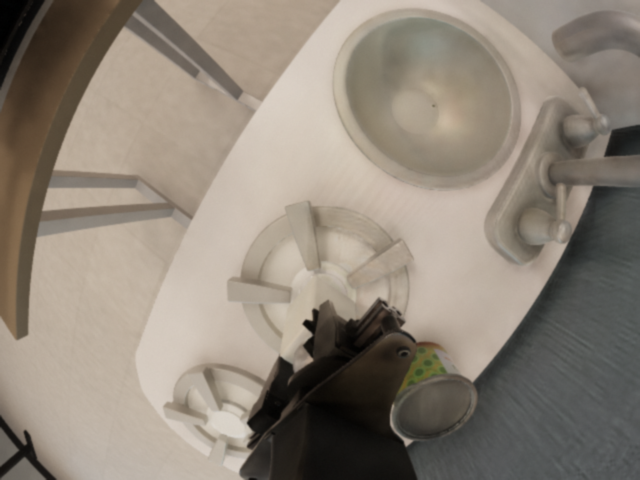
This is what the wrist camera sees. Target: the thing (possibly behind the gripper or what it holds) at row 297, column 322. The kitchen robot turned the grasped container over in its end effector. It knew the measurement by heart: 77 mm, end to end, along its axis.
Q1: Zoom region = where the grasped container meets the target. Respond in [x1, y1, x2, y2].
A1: [260, 240, 370, 350]
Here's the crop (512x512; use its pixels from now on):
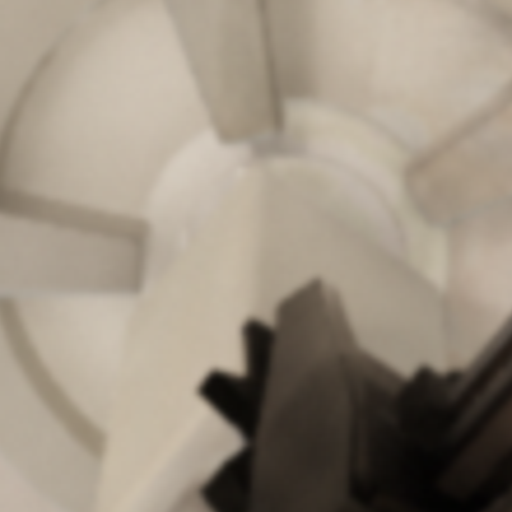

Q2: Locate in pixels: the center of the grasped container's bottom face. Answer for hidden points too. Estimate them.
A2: (280, 313)

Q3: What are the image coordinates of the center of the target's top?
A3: (291, 265)

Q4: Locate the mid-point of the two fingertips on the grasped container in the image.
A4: (265, 470)

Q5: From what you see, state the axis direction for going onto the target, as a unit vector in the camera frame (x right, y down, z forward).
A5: [0.07, -0.14, 0.99]

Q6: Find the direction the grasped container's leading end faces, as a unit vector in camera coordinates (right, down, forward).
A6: [0.02, -0.21, 0.98]

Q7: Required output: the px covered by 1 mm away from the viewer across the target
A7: 6.0

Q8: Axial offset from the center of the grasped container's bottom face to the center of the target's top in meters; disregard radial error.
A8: 0.0148 m

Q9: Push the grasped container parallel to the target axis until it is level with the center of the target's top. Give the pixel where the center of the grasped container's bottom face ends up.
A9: (287, 279)

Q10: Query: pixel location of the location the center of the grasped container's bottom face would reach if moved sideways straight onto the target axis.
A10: (285, 299)

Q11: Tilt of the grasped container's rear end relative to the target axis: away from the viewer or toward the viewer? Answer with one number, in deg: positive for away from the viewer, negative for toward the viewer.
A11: 3

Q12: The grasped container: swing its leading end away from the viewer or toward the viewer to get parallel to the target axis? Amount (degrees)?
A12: 3° away

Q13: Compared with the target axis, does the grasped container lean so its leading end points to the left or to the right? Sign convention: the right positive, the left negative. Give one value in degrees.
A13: -3

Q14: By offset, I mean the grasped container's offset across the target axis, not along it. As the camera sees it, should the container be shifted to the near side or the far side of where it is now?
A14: the near side

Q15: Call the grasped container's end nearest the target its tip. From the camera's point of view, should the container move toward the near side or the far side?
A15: Toward the near side.
